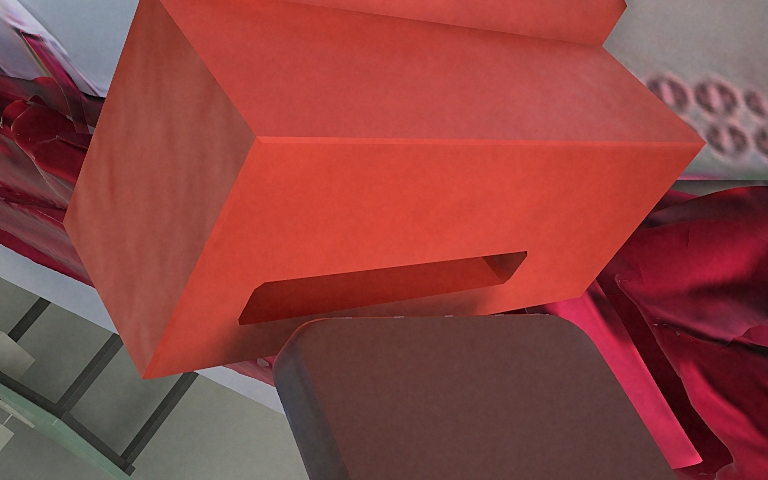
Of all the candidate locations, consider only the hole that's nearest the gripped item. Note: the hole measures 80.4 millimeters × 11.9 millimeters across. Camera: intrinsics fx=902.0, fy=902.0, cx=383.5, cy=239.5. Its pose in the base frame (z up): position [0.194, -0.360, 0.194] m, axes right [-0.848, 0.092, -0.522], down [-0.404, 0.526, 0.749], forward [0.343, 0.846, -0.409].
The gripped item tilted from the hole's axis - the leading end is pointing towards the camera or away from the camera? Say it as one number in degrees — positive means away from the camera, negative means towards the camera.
4

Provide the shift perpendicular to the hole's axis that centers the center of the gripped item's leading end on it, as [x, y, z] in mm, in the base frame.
[-0.1, 2.9, -0.3]

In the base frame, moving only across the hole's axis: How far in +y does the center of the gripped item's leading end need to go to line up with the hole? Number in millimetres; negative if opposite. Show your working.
Move right ≈ -0.4 mm, along [-0.44, -0.23, -0.87]
Move away from the camera ≈ 2.9 mm, along [-0.10, 0.97, -0.20]
y: -0.4 × -0.23 + 2.9 × 0.97 = 2.9 mm
Answer: 2.9

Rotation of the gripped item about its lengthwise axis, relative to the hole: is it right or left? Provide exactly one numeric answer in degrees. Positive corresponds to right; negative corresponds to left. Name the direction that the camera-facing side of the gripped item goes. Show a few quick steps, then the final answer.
Across its leading end, its midline runs from (422, 339) to (446, 310)
Matched to the hole, that would run from (422, 339) to (446, 310)
So it's rolled about 0°
Answer: 0

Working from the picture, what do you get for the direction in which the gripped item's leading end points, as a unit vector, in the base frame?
[0.81, 0.04, -0.58]

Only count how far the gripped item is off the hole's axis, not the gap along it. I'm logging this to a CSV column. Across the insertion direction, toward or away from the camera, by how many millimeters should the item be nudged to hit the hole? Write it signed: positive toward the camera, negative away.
-2.9

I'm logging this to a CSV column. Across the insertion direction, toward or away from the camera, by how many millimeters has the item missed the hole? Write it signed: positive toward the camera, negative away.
2.9

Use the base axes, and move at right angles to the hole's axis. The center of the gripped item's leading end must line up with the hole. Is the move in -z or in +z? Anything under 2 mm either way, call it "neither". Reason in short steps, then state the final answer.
Move right ≈ -0.4 mm, along [-0.44, -0.23, -0.87]
Move away from the camera ≈ 2.9 mm, along [-0.10, 0.97, -0.20]
z: -0.4 × -0.87 + 2.9 × -0.2 = -0.2 mm
Answer: neither

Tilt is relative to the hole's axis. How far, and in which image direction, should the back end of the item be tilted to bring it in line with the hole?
8° to the right

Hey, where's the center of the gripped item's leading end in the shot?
(434, 325)

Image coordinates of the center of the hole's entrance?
(401, 283)

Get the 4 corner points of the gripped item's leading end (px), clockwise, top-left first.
(304, 311), (560, 308), (535, 335), (281, 344)

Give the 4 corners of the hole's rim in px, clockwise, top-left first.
(257, 283), (531, 250), (506, 284), (234, 327)

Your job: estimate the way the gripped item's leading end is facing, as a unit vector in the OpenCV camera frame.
[-0.38, -0.74, 0.55]

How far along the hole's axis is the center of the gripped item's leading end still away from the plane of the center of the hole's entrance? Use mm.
13.5 mm

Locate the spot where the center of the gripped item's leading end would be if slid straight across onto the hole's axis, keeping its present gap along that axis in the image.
(436, 330)

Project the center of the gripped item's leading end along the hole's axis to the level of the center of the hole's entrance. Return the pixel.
(399, 277)
